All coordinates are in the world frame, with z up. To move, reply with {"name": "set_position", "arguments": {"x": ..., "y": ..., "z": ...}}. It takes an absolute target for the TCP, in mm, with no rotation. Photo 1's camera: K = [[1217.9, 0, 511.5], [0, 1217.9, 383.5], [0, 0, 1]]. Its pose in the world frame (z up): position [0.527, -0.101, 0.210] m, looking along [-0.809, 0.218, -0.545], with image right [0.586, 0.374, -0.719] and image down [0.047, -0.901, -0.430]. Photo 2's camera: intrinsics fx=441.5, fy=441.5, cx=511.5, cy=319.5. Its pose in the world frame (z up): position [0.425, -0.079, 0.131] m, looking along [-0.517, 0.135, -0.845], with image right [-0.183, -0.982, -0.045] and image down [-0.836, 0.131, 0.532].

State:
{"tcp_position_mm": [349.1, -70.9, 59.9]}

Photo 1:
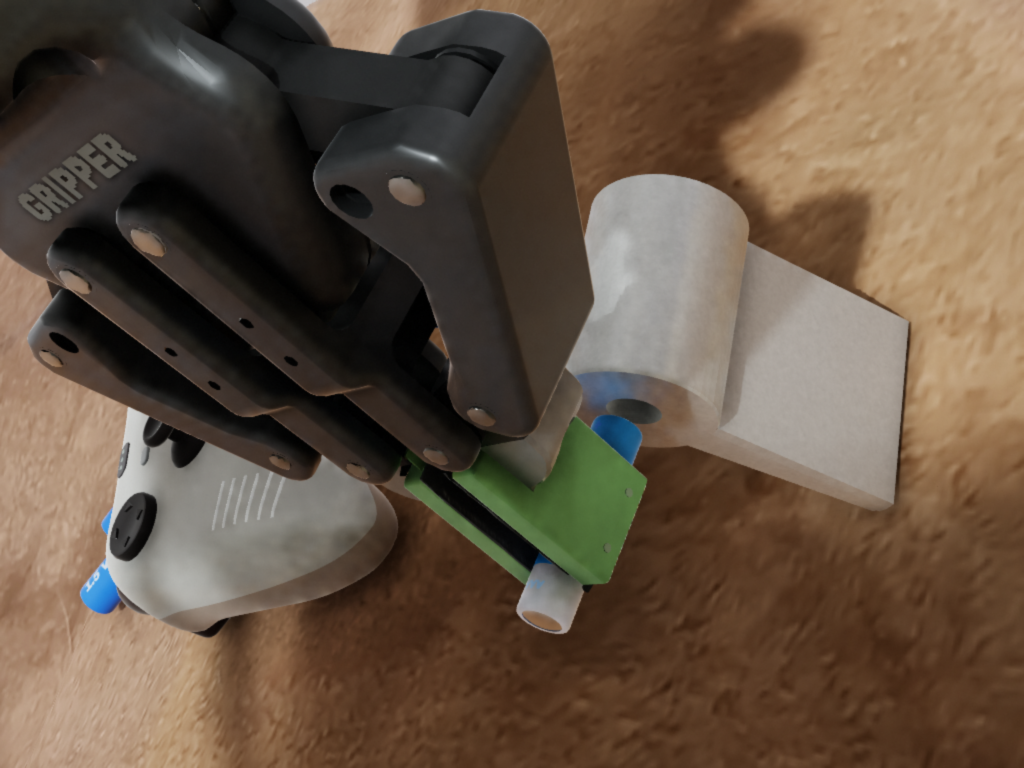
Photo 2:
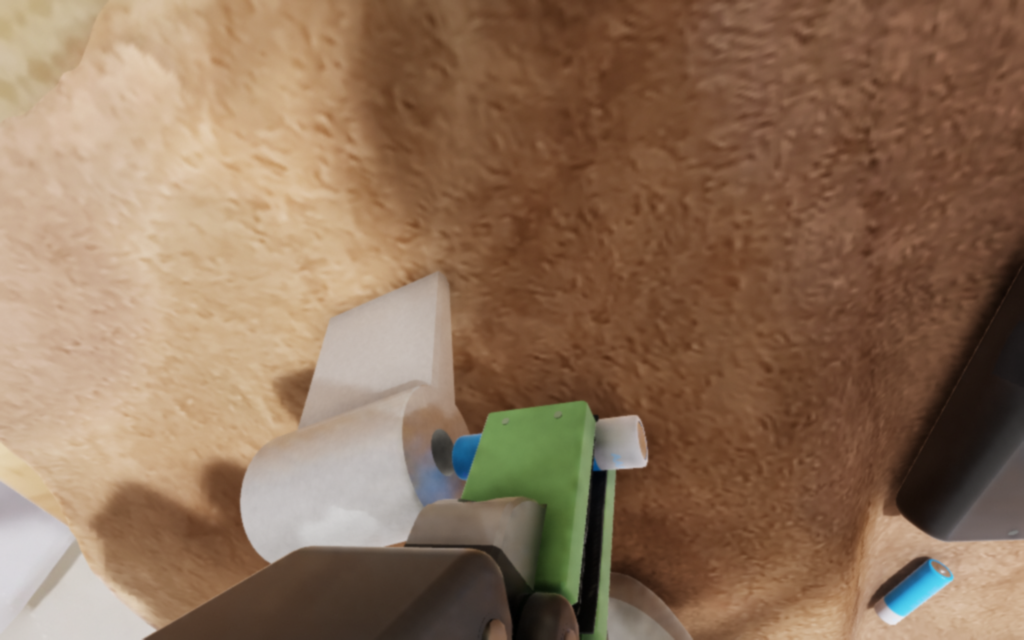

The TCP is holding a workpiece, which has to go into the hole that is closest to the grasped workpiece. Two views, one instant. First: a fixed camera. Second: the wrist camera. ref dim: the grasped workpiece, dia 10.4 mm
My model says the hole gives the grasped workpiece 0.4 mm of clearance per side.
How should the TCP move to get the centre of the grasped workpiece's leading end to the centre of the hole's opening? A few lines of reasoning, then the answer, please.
Now at [349.1, -70.9, 59.9]
Move by [3.8, 2.6, 1.0]
x: 349.1 + 3.8 = 352.9
y: -70.9 + 2.6 = -68.3
z: 59.9 + 1.0 = 60.9
=> {"name": "set_position", "arguments": {"x": 352.9, "y": -68.3, "z": 60.9}}

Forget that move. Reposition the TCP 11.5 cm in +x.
{"name": "set_position", "arguments": {"x": 464.1, "y": -70.9, "z": 59.9}}
